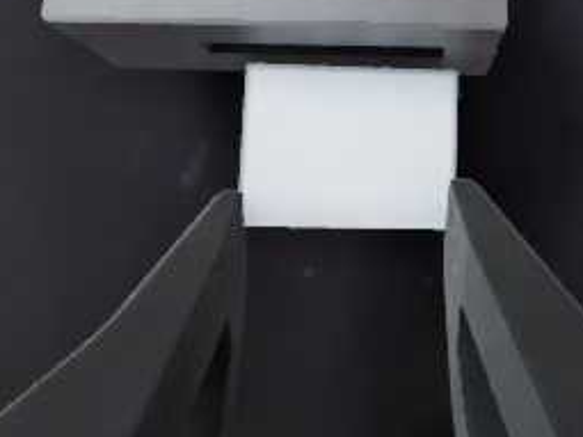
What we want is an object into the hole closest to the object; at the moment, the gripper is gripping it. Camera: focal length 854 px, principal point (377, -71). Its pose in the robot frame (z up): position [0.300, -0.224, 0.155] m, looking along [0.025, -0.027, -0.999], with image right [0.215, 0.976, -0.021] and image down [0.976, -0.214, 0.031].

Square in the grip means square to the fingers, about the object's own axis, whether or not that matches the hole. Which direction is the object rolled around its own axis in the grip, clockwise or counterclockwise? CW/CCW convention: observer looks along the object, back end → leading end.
Clockwise

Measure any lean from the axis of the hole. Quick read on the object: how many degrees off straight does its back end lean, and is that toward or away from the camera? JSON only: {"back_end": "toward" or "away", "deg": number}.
{"back_end": "away", "deg": 13}

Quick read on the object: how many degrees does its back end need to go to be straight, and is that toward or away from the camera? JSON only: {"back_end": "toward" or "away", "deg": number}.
{"back_end": "toward", "deg": 13}

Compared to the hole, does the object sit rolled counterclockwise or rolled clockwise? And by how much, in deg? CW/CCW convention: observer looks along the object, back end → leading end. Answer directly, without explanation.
9° clockwise

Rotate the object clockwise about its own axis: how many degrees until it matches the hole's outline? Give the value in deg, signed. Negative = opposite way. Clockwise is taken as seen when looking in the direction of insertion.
-9

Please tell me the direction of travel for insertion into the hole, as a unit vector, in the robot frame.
[-0.90, 0.22, -0.39]

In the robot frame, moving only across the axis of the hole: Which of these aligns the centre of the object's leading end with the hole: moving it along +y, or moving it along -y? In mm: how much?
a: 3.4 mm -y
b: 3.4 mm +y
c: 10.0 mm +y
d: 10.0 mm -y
a

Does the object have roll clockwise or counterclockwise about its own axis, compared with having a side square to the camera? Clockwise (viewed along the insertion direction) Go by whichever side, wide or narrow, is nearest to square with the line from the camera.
Clockwise

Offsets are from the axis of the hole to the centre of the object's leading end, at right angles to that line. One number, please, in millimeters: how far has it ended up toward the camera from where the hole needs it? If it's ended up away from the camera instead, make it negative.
-2.2 mm

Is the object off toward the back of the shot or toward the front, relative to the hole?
Toward the back

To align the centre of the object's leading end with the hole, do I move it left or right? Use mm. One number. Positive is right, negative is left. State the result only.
-3.8

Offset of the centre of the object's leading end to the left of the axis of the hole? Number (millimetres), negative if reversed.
-3.8

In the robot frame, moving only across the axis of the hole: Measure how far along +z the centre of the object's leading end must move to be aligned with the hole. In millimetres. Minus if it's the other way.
+2.2

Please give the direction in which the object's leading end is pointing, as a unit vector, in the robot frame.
[-0.95, 0.24, -0.18]

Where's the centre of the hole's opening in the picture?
(324, 50)

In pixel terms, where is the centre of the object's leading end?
(352, 67)

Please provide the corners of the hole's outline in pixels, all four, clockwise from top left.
(199, 42), (445, 47), (443, 57), (210, 53)

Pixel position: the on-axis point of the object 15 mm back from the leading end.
(347, 185)

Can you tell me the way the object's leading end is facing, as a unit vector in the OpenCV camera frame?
[0.04, -0.99, 0.14]

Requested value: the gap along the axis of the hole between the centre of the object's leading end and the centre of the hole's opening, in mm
1.6

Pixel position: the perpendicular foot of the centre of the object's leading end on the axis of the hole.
(323, 62)

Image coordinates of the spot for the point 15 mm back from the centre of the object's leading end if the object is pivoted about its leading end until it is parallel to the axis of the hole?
(348, 186)

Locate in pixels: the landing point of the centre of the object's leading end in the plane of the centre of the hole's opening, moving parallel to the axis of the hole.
(353, 55)

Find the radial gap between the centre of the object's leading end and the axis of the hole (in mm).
4.4
